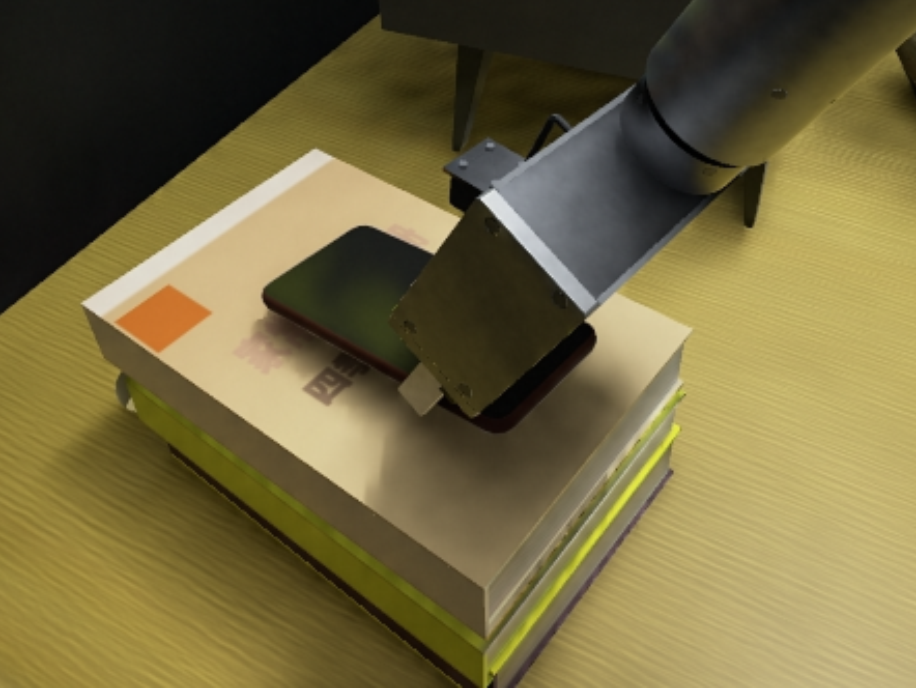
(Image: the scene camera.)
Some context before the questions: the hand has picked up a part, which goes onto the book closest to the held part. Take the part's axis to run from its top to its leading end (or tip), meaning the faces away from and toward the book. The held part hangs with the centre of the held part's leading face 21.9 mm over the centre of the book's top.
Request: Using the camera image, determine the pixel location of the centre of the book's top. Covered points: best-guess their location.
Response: (379, 315)

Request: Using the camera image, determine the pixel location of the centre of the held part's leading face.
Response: (422, 322)

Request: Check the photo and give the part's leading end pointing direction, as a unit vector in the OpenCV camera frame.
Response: [0.07, 0.84, 0.53]

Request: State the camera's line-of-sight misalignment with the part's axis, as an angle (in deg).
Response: 50.4

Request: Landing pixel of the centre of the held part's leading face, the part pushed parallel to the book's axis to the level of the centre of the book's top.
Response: (425, 354)

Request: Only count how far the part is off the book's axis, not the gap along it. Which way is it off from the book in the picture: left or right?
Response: Right

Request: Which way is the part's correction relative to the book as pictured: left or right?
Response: Left

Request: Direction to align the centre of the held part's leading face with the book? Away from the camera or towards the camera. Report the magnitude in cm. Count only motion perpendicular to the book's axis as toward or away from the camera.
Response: 3.04 cm away

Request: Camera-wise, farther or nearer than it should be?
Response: Nearer

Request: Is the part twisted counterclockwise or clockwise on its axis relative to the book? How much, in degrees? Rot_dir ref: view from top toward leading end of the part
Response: 1.8° clockwise

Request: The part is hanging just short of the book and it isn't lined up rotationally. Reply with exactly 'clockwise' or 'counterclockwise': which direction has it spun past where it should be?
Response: clockwise

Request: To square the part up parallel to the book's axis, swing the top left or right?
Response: right

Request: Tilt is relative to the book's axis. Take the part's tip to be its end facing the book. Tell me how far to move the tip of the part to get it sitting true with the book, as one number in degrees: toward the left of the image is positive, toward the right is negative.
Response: 2.0°

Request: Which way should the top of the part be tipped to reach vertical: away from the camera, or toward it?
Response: toward
